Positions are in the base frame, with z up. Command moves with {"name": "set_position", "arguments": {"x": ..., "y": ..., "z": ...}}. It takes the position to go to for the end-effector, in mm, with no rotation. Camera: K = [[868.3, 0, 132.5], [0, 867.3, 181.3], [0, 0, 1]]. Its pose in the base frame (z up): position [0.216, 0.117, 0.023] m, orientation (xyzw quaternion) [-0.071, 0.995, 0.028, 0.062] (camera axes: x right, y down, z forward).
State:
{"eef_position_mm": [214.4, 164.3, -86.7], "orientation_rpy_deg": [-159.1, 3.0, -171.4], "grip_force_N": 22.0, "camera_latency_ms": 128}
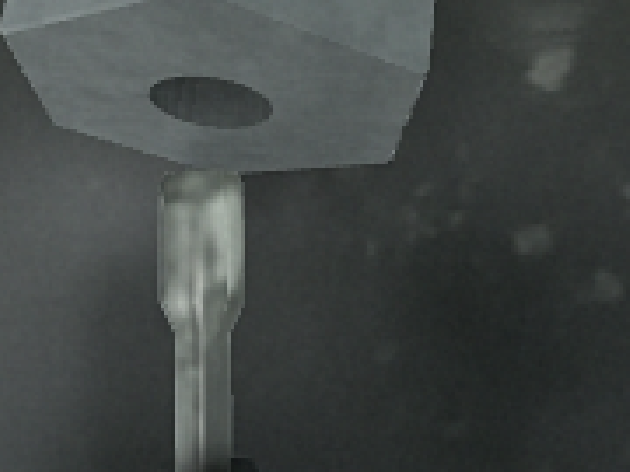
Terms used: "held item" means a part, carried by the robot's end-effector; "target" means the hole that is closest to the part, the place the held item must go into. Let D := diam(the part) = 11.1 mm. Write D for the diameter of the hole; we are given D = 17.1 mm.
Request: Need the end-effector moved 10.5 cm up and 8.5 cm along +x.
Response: {"name": "set_position", "arguments": {"x": 299.4, "y": 164.3, "z": 18.3}}
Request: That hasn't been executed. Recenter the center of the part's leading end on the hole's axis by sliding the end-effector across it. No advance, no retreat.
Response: {"name": "set_position", "arguments": {"x": 214.7, "y": 164.4, "z": -87.1}}
